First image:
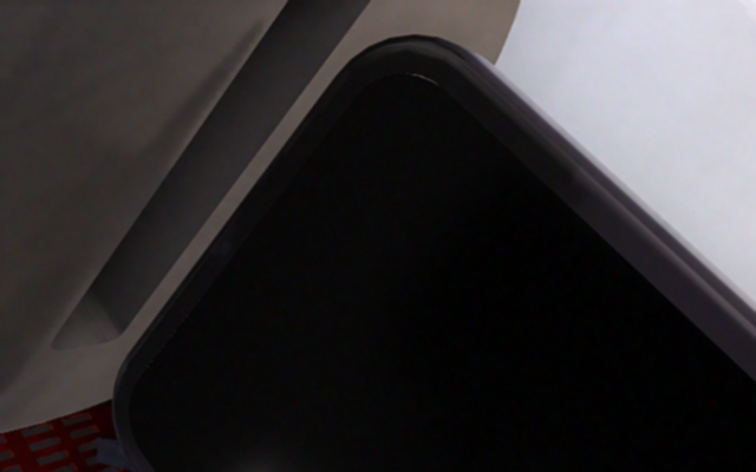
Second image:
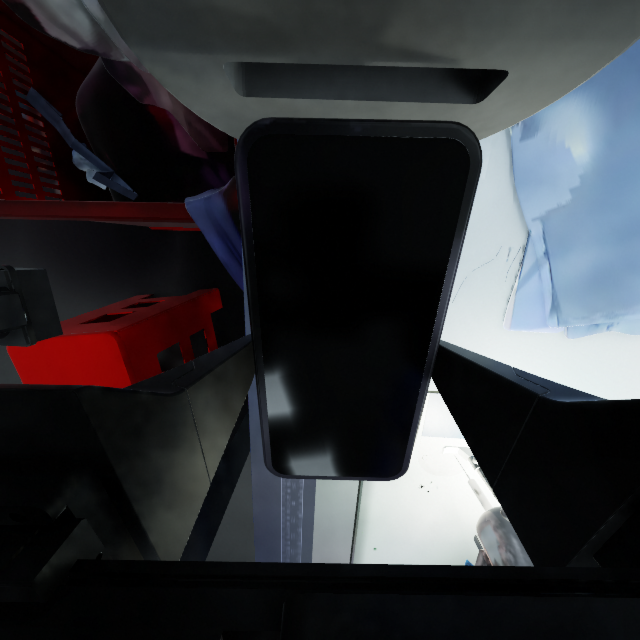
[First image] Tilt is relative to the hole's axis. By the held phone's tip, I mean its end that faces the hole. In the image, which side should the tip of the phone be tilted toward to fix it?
Right
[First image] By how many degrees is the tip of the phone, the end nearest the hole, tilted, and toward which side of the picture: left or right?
4.0° to the left
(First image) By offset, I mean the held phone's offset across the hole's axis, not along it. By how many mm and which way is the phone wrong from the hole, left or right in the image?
1.1 mm left
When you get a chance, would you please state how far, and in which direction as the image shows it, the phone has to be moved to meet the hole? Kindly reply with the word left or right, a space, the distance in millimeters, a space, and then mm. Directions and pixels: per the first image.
right 1.1 mm
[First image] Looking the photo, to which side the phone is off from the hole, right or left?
Left
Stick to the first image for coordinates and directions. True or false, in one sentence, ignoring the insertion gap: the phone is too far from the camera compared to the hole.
False, it is not too far from the camera.
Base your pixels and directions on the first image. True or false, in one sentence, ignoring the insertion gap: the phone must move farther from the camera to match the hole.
True, it must move farther from the camera.
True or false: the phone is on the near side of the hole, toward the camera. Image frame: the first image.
True
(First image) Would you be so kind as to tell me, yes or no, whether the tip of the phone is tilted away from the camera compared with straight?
No
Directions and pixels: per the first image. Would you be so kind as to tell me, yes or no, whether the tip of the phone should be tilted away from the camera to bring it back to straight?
Yes
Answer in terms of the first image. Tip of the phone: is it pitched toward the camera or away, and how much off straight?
Toward, 5.1°
